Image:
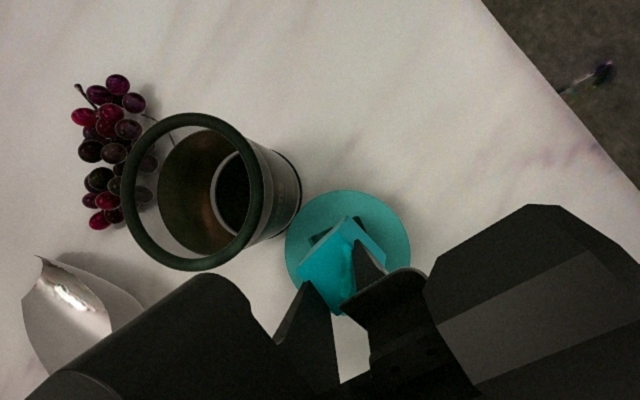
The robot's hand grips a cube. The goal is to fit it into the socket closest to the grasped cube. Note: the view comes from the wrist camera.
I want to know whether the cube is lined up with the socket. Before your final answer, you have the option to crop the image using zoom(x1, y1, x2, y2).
zoom(260, 170, 400, 310)
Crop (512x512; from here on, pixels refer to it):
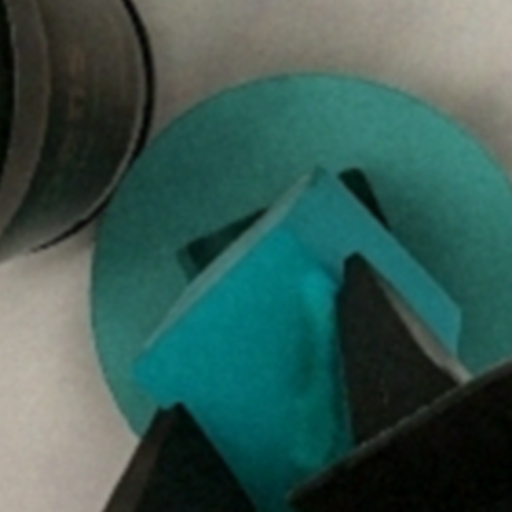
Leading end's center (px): [322, 299]
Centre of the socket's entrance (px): [309, 304]
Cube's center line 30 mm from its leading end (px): [284, 358]
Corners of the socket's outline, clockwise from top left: [173, 250], [359, 164], [453, 360], [261, 440]
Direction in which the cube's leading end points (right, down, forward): [0.30, -0.15, 0.94]

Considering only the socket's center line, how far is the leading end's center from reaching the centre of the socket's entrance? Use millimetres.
Can't tell exactly from nearly end-on: about 0 to 20 mm. A side view would help.
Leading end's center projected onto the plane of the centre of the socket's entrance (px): [326, 290]

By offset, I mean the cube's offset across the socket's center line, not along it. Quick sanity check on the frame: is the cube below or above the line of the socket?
Above

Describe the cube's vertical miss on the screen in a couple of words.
Too far up

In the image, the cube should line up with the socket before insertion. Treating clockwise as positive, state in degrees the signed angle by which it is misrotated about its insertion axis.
-18°

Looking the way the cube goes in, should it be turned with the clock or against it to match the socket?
With it

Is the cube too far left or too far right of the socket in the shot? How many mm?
Right, 3 mm

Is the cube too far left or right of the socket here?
right

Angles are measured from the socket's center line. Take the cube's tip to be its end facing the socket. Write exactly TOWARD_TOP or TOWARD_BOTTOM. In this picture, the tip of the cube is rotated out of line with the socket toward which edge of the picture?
TOWARD_TOP

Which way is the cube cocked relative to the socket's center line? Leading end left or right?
Right

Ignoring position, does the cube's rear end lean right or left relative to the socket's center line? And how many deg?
Left, 7°

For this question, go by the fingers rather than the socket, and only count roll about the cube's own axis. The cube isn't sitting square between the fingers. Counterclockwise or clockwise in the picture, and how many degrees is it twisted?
Counterclockwise, 6°

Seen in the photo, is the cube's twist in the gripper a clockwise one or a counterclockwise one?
It's a counterclockwise twist.
